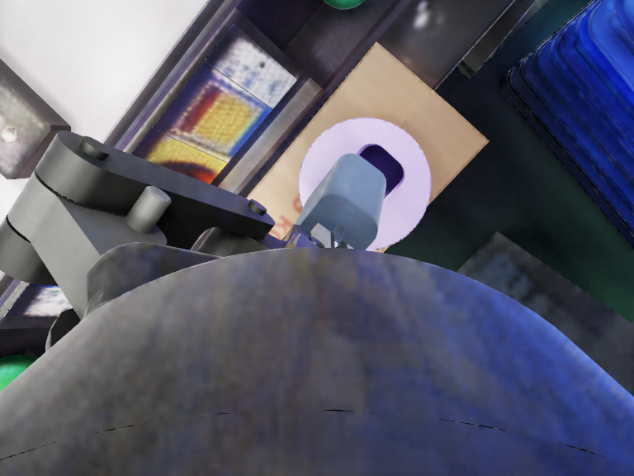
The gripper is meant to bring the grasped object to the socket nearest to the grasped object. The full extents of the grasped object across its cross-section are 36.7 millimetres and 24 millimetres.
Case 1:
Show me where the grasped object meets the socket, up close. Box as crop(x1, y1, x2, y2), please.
crop(260, 100, 430, 270)
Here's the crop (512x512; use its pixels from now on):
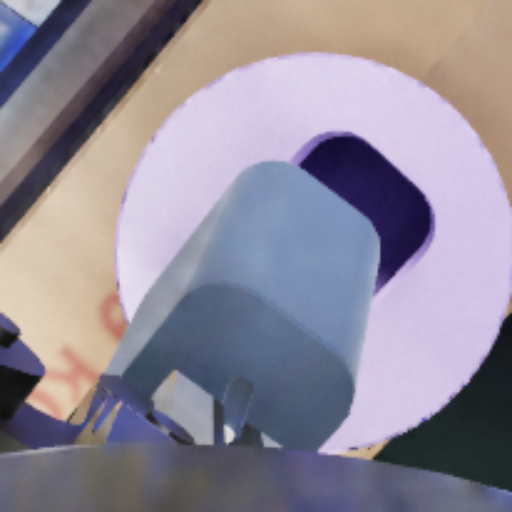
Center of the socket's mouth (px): [311, 257]
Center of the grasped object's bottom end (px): [257, 282]
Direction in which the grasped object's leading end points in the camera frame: [0.18, -0.45, 0.88]
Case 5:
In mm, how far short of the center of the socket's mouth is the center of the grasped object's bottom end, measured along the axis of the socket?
Hard to tell from nearly end-on: about 0 to 25 mm. A look from the side would help.
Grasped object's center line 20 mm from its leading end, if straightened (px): [244, 292]
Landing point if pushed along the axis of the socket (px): [267, 275]
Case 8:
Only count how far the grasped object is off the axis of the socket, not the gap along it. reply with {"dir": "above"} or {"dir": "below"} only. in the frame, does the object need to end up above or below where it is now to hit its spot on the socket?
{"dir": "above"}
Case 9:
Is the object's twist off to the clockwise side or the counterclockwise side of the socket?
counterclockwise
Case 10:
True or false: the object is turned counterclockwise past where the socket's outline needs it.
True
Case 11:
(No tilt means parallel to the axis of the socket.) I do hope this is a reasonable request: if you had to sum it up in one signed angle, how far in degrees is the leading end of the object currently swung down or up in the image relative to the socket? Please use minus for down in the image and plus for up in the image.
+18°
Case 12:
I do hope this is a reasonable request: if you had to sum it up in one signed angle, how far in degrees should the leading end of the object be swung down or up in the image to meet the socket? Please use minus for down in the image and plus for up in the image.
-18°
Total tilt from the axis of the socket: 19°
